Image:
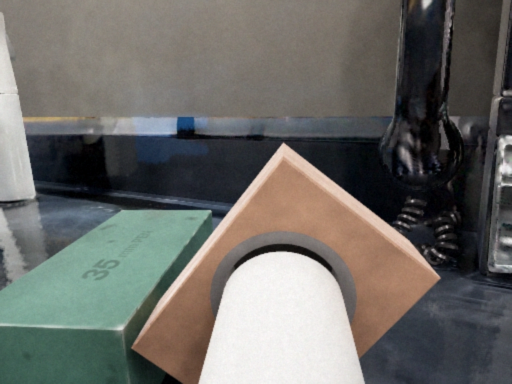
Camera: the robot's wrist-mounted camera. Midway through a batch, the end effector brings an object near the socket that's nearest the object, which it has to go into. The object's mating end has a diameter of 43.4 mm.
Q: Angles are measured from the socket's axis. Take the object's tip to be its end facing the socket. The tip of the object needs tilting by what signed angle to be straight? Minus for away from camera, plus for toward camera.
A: -3°
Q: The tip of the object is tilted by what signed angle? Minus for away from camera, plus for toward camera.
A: +3°
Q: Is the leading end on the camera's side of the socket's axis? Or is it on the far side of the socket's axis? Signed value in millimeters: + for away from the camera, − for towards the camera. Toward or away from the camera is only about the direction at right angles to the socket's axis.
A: 0.5
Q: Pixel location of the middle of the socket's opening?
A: (282, 300)
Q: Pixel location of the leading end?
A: (282, 304)
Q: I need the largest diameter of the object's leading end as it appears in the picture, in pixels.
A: 120 px
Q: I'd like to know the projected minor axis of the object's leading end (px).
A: 104 px
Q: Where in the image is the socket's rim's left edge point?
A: (222, 298)
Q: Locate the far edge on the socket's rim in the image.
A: (281, 352)
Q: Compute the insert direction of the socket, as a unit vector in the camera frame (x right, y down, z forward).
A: [0.07, -0.25, 0.97]
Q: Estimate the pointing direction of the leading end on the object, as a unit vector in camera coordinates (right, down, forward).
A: [0.07, -0.30, 0.95]
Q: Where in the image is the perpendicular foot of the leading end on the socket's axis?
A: (282, 303)
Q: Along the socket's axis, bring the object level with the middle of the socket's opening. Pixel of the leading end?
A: (282, 301)
